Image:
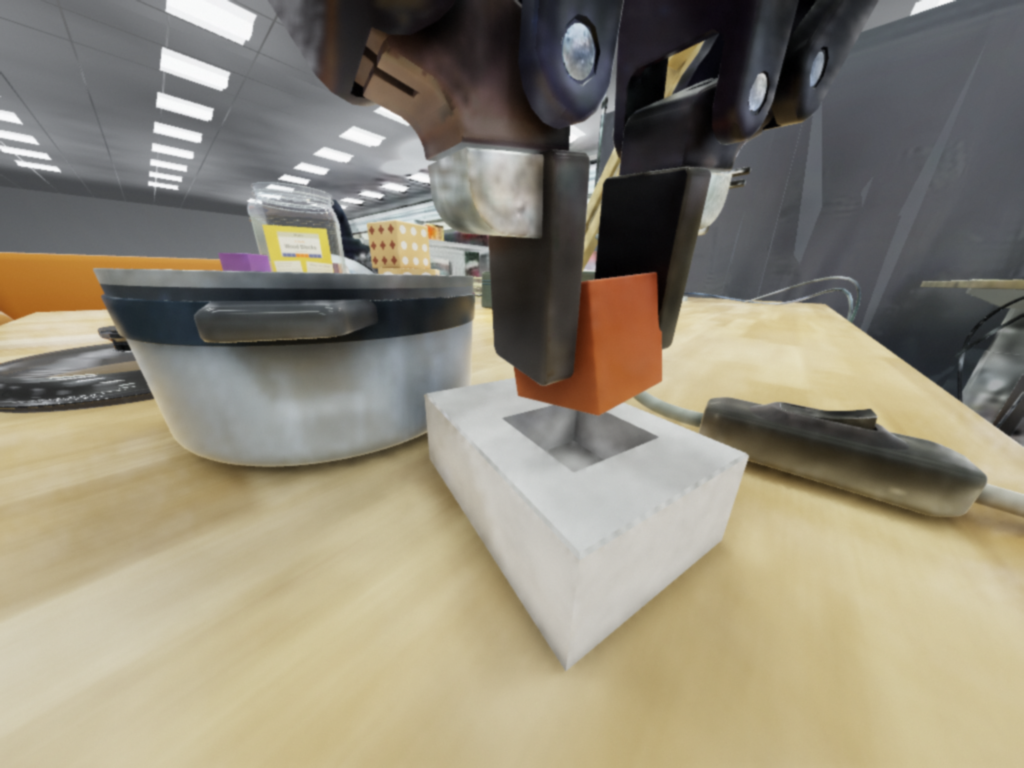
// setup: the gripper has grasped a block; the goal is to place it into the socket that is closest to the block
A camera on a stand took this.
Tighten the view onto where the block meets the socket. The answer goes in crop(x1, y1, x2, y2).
crop(490, 260, 800, 570)
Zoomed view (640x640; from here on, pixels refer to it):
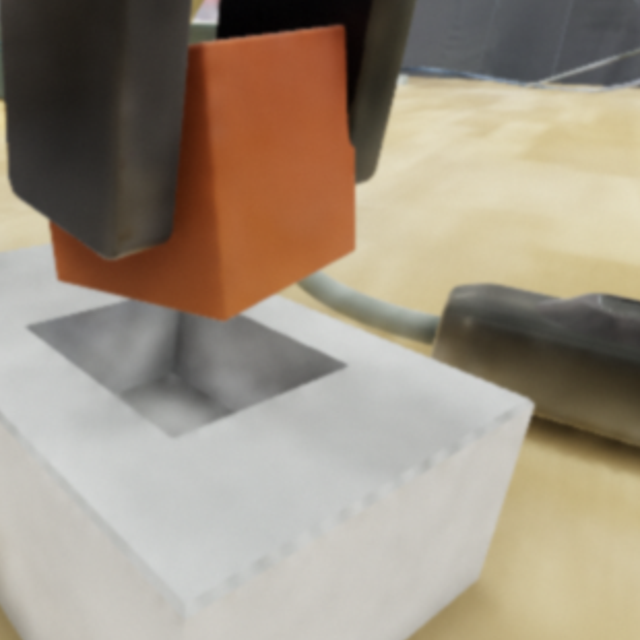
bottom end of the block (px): x=201, y=267
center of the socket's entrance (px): x=178, y=344
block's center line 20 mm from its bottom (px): x=187, y=99
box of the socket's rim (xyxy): [23, 286, 350, 439]
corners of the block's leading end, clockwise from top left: x=55, y=282, x=186, y=231, x=357, y=251, x=225, y=324
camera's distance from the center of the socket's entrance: 8.1 cm
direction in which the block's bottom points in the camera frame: [0.14, 0.95, 0.26]
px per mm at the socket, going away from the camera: 3.6
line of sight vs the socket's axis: 63.4 degrees
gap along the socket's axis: 10 mm
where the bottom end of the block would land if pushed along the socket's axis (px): x=193, y=342
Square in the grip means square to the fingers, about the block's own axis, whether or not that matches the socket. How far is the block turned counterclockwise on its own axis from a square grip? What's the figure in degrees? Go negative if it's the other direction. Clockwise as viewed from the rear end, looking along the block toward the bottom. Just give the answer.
9.1
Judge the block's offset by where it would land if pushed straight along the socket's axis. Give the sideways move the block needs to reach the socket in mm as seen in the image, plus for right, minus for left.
-2 mm
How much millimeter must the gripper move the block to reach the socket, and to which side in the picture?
2 mm to the left
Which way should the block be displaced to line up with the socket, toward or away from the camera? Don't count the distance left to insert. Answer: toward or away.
toward
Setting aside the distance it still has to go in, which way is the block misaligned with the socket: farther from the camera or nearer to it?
Farther
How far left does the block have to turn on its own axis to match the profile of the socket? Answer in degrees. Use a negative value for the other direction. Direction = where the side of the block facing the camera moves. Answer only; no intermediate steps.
6.7
